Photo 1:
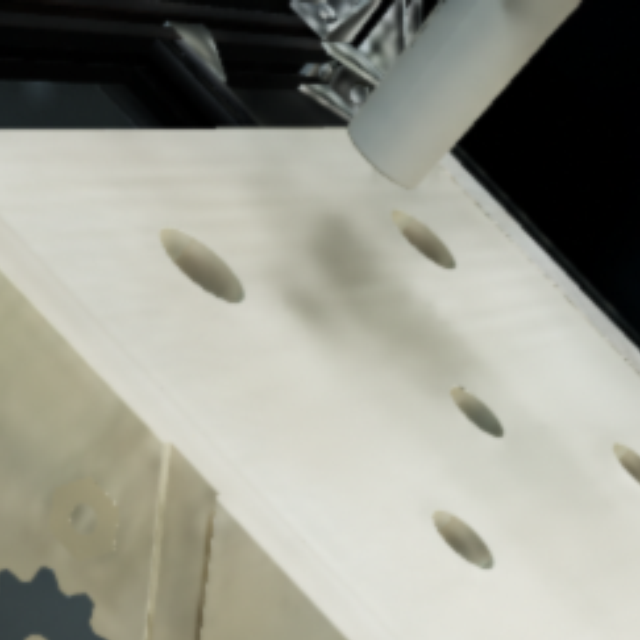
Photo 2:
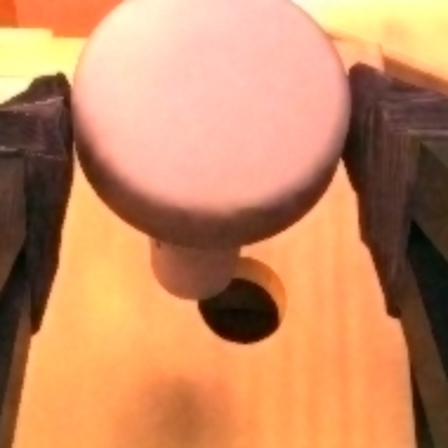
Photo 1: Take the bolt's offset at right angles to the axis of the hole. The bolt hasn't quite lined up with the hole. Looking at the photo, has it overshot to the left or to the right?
It has overshot to the right.
